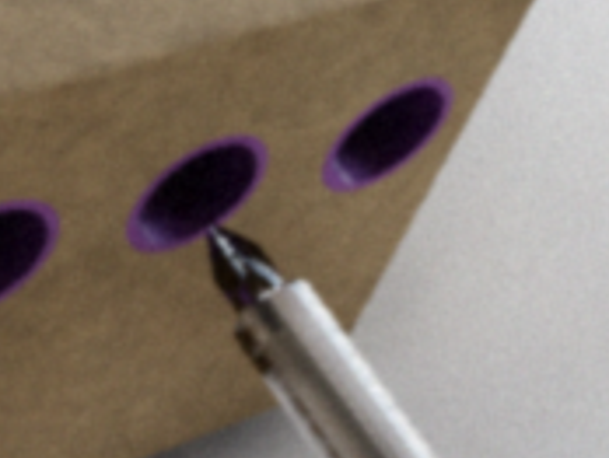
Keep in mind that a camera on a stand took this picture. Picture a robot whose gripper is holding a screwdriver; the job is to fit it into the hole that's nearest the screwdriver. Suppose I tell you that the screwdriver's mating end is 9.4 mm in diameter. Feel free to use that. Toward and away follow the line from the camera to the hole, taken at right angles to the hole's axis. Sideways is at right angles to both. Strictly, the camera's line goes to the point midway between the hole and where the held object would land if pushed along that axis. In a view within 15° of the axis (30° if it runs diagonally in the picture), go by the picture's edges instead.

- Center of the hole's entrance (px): (197, 195)
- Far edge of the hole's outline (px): (216, 221)
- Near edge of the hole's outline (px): (177, 167)
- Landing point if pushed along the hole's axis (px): (196, 208)
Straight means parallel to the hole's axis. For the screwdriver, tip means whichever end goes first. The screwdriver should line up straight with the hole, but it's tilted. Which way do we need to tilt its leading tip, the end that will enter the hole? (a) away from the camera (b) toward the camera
a
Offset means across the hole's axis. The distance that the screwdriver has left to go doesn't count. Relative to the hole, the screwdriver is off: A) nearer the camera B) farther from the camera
B
